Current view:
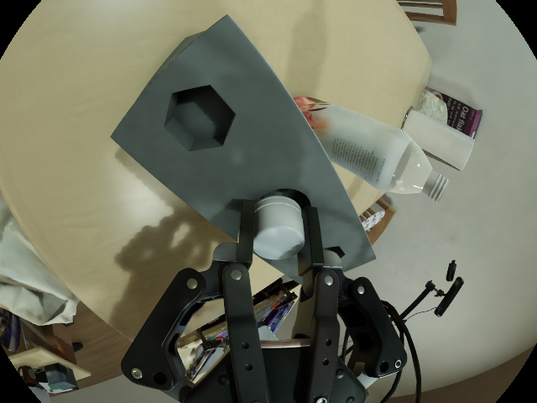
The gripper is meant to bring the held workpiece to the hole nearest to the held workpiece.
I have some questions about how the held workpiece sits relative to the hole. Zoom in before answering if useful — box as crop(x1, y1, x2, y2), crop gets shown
crop(210, 140, 340, 270)
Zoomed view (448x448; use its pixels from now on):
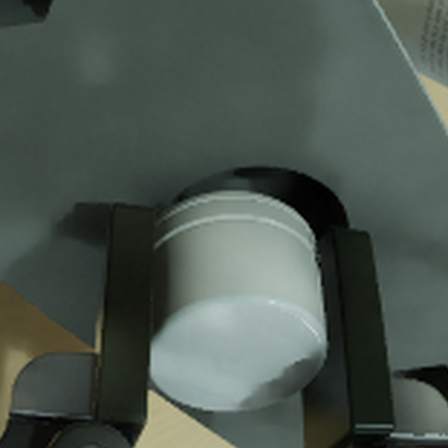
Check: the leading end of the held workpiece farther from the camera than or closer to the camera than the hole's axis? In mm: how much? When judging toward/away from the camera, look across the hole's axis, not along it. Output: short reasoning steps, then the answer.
Leading end at x=226, y=261, hole at x=251, y=242
Gap along the axis ≈ 3.4 mm
Pushed straight in, it lands at x=225, y=247
Its miss has a component of 2.0 px farther from the camera
Scale that way ≈ 3.76 px/mm
Offset = 2.0 / 3.76 = 0.5 mm
Answer: 0.5 mm farther
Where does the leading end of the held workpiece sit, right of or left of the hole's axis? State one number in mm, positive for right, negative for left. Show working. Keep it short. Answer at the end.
Leading end at x=226, y=261, hole at x=251, y=242
Gap along the axis ≈ 3.4 mm
Pushed straight in, it lands at x=225, y=247
Its miss has a component of 26.6 px left
Scale that way ≈ 5.44 px/mm
Offset = 26.6 / 5.44 = 4.9 mm
Answer: -4.9
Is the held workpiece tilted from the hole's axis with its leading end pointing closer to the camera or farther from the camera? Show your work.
If it were straight, the held workpiece would be seen about 47° from end-on
It's seen about 44° from end-on
Its tail end leans 47 - 44 = 3° closer to the camera, so its leading end points farther from the camera
Answer: farther
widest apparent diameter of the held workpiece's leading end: 181 px
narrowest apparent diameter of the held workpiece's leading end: 130 px
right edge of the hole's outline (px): x=349, y=230
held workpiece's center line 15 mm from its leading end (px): x=233, y=323
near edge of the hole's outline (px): x=244, y=167
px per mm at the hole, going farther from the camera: 3.8
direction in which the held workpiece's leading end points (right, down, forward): [-0.04, -0.64, 0.77]
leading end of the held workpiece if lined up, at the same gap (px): x=253, y=255
